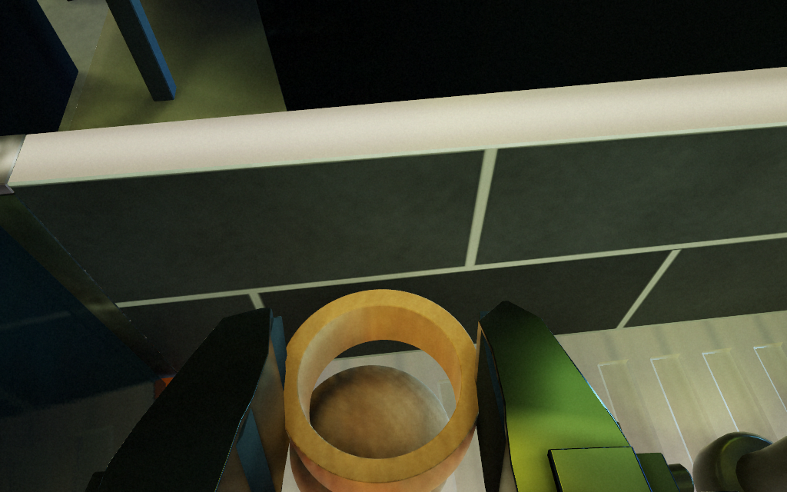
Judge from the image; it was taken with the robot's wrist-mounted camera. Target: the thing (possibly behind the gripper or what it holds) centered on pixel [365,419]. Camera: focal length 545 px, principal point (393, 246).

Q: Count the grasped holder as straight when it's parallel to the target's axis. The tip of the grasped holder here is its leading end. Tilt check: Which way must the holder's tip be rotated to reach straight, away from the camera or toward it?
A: The tip must be rotated 4° away from the camera.
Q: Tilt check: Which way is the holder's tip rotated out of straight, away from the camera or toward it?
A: The tip is rotated 4° toward the camera.
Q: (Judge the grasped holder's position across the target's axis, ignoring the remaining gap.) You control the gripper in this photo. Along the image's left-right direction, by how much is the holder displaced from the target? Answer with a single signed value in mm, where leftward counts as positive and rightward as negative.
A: -4.2 mm
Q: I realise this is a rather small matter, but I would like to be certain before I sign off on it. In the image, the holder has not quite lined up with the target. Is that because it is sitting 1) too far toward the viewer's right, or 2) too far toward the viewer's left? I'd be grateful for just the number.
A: 1
